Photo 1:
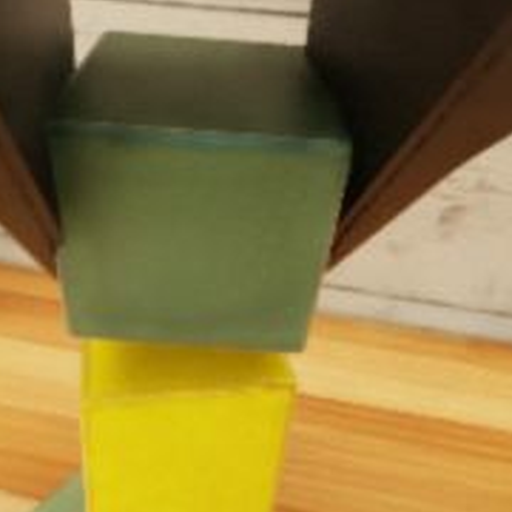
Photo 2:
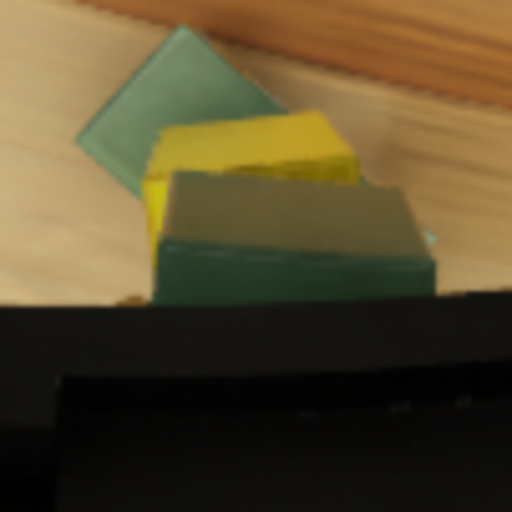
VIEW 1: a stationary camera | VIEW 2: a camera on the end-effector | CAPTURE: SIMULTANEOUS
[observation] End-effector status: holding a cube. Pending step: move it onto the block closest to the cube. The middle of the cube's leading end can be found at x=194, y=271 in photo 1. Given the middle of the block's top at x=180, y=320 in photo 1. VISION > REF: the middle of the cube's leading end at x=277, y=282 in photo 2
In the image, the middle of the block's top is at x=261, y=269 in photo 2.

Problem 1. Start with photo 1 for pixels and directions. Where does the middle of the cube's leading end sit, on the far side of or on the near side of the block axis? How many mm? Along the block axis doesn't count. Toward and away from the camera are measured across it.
Far side, 0.2 mm
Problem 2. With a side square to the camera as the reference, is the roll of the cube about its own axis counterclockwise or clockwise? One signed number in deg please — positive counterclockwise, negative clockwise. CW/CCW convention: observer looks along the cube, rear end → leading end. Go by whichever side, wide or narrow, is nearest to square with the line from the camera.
-2
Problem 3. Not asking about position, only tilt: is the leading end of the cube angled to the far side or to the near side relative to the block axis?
Far side
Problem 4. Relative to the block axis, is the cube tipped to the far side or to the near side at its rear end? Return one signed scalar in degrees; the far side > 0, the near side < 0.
-8
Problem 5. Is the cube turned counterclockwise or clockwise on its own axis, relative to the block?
Clockwise
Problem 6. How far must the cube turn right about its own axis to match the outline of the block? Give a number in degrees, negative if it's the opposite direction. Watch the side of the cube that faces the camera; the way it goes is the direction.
12
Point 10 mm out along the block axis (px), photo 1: x=182, y=264
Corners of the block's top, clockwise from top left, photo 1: x=85, y=272, x=249, y=264, x=300, y=382, x=78, y=402
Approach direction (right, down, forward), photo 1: [-0.07, 0.88, 0.46]
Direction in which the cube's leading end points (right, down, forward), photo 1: [-0.07, 0.81, 0.58]
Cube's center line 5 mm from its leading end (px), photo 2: x=278, y=296
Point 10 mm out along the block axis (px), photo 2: x=264, y=285
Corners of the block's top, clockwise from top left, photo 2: x=140, y=176, x=358, y=153, x=381, y=354, x=165, y=378
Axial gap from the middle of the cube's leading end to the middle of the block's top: 8.8 mm
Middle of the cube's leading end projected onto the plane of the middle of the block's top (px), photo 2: x=274, y=268
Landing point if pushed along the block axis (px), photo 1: x=191, y=320
